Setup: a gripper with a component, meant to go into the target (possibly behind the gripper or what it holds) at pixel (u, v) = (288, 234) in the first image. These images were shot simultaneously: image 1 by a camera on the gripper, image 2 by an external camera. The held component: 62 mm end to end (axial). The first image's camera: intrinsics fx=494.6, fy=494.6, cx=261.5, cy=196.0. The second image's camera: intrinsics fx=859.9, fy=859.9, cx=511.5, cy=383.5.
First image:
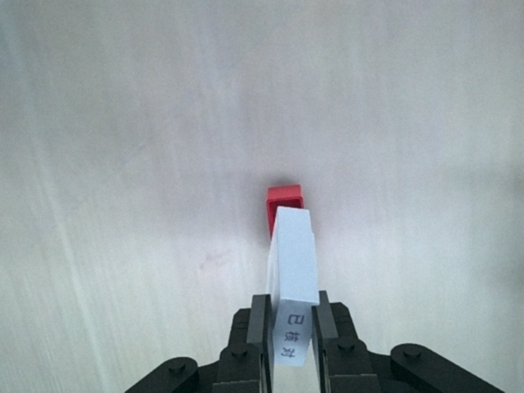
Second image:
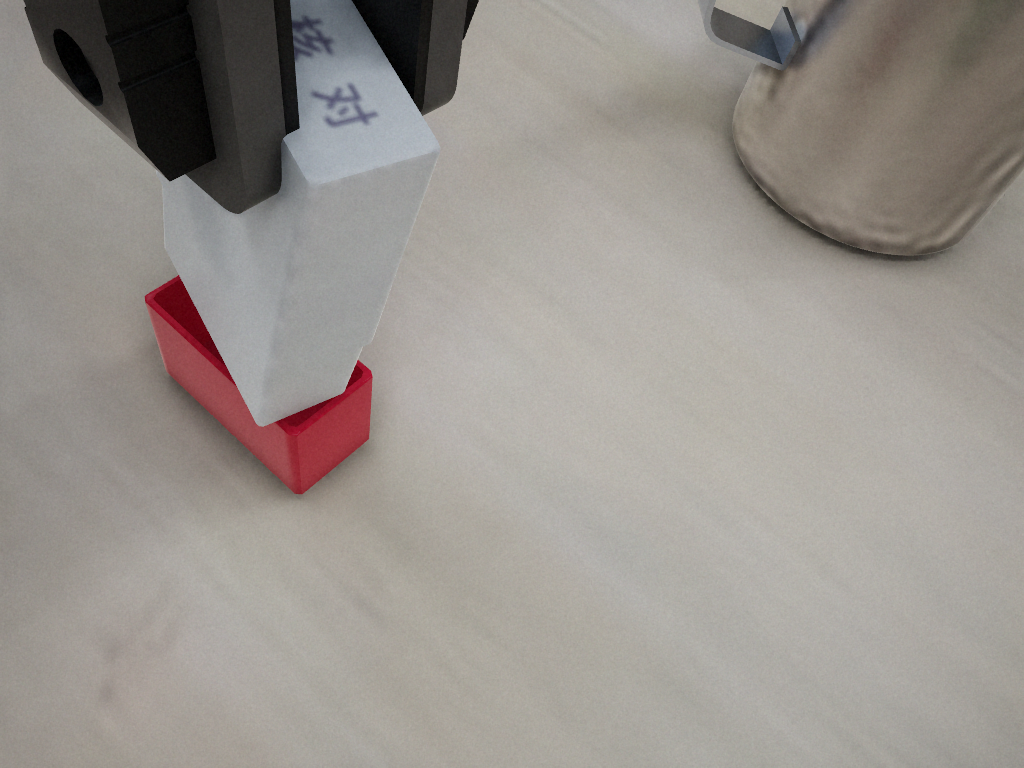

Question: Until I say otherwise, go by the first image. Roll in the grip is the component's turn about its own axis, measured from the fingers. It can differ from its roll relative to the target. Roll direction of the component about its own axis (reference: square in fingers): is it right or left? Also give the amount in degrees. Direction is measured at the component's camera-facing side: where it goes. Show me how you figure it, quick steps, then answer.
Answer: Across its leading end, its midline runs from (272, 236) to (303, 240)
Square in the fingers, that would run from (272, 239) to (303, 237)
So it's rolled about 13° right
Answer: 13 degrees right
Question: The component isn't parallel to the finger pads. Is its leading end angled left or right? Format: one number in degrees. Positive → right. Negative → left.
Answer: 1
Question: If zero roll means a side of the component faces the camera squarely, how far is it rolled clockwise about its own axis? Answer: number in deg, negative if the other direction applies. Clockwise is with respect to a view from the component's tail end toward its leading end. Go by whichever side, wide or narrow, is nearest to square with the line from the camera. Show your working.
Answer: Across its leading end, its midline runs from (272, 236) to (303, 240)
Square to the camera, that would run from (272, 239) to (303, 237)
So it's rolled about 12° clockwise
Answer: 12
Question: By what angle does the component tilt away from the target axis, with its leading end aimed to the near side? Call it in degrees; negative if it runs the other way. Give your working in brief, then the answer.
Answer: Leading end at (287, 238)
50 mm back along its center line: (291, 311)
If it were straight, that would be at (288, 287)
The difference has a component of 26.4 px to the far side
At about 2.32 px/mm, that's 26.4 / 2.32 = 11.4 mm
Its tail end leans asin(11.4 / 50) = 13° that way, so its leading end points to the near side
Answer: 13
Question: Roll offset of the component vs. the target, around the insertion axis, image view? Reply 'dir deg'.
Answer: cw 15
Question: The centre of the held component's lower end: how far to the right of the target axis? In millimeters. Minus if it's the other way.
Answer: -0.3
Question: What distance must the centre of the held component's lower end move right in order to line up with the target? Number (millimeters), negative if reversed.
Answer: 0.3
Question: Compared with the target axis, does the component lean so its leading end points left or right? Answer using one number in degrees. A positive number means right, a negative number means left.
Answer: -1
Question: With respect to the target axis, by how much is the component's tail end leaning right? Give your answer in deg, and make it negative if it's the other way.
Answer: 1
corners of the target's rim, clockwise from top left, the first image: (268, 201), (300, 198), (307, 265), (276, 268)
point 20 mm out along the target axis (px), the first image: (288, 250)
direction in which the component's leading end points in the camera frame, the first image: [0.02, -0.50, 0.87]
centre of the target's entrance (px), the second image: (258, 335)
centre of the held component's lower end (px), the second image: (254, 317)
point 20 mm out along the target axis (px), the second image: (247, 254)
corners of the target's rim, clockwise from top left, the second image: (149, 297), (226, 250), (367, 373), (293, 431)
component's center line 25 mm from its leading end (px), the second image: (267, 233)
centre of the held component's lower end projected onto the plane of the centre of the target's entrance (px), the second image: (257, 336)
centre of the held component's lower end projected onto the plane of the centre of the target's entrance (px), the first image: (287, 234)
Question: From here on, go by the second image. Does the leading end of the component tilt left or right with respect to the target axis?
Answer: left
